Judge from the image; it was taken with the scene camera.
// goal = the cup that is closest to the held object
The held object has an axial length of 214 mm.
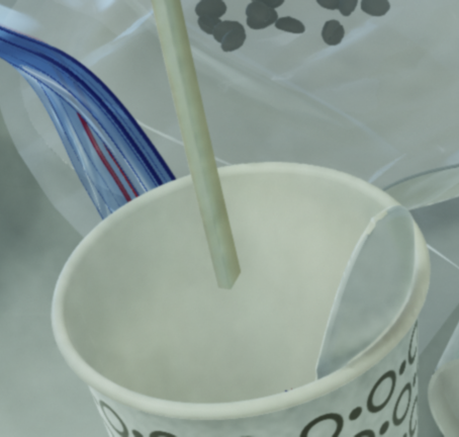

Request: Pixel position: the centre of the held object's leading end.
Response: (229, 279)
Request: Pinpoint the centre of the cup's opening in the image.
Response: (238, 278)
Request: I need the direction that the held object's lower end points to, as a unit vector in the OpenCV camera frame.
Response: [0.12, 0.76, 0.63]
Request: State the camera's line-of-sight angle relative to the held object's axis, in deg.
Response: 50
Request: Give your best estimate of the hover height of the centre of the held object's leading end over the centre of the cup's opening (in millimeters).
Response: 2
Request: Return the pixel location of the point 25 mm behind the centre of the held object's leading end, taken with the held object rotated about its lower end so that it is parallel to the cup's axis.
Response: (212, 194)
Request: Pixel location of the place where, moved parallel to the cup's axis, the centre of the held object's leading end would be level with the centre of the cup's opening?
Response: (230, 287)
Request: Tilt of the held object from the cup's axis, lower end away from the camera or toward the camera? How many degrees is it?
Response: 1° away
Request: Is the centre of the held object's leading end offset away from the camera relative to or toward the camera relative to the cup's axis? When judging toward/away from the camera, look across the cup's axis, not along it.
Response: toward
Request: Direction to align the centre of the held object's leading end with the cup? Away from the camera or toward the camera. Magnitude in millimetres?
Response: 3 mm away
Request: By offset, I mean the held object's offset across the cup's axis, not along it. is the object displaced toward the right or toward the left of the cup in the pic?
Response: toward the left
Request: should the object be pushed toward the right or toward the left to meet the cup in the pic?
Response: toward the right
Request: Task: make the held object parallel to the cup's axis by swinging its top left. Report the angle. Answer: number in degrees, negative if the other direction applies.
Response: 0
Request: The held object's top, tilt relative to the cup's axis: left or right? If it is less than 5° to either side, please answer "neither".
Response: neither
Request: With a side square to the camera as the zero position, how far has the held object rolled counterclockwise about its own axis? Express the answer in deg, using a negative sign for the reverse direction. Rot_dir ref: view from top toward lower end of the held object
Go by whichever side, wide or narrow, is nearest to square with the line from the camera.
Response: -30
